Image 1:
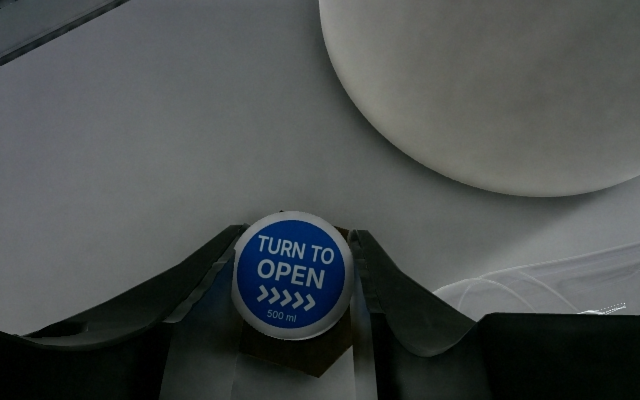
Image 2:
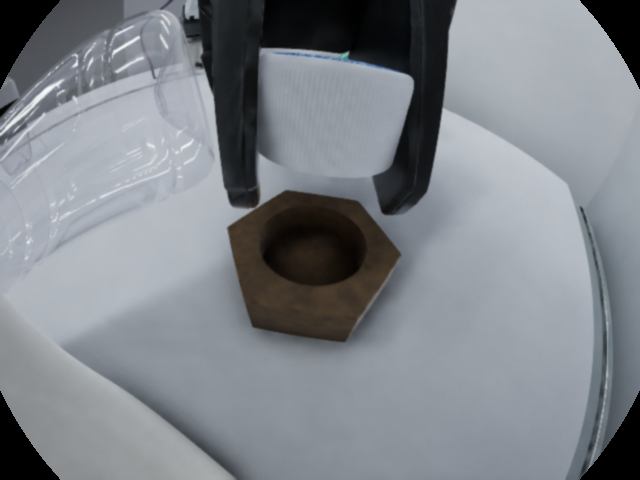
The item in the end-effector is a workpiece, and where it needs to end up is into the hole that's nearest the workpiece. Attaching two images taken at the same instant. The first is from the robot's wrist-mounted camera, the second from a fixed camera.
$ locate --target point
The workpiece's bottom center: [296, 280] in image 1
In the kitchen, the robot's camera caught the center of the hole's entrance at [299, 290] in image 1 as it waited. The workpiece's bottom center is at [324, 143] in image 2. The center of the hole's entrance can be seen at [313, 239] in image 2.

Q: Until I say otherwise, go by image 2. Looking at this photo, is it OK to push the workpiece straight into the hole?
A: Yes. It's lined up and straight, so push it straight in.

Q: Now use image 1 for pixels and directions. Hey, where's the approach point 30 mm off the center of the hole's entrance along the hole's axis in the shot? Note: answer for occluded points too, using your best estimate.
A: [295, 278]

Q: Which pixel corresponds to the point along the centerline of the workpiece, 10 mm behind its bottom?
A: [293, 276]

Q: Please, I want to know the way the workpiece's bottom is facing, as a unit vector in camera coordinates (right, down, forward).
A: [0.02, 0.25, 0.97]

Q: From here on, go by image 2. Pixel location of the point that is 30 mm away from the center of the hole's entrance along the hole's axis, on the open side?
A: [325, 141]

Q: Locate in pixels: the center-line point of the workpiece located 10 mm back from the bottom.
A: [331, 99]

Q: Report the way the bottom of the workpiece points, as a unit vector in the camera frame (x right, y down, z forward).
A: [-0.13, 0.71, 0.70]

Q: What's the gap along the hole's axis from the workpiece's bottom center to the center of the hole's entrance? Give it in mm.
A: 29 mm

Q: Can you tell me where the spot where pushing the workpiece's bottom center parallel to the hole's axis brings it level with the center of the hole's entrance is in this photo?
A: [312, 238]

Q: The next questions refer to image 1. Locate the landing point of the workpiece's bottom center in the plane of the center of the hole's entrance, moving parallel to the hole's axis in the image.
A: [299, 291]
